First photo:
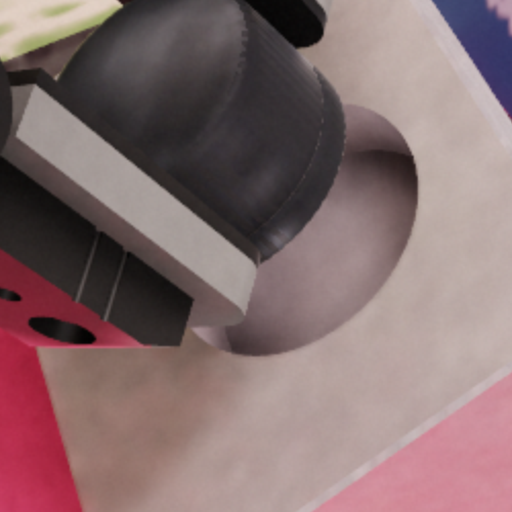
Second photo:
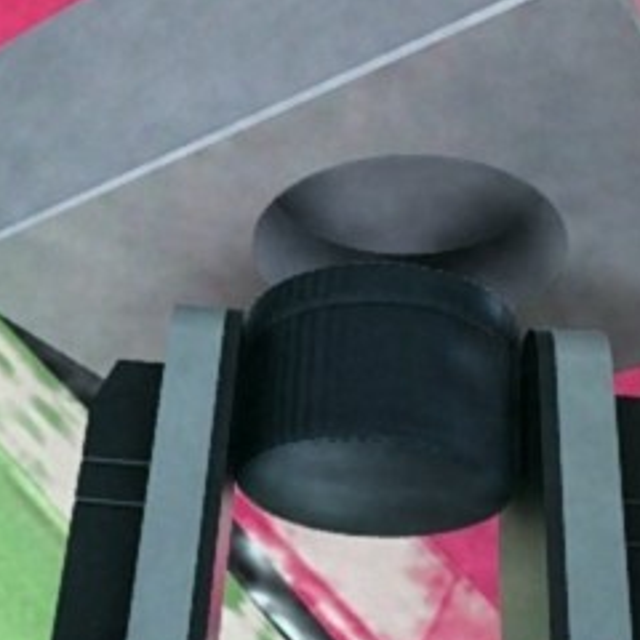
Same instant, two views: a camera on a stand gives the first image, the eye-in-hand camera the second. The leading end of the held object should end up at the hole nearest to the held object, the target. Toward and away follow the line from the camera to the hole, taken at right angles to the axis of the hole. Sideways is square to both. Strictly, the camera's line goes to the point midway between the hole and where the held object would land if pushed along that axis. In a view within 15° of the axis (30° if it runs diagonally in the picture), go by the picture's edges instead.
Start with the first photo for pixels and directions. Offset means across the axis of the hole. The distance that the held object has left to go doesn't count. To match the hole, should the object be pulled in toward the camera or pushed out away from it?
Pulled in
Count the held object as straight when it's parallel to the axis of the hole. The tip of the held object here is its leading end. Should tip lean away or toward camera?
away
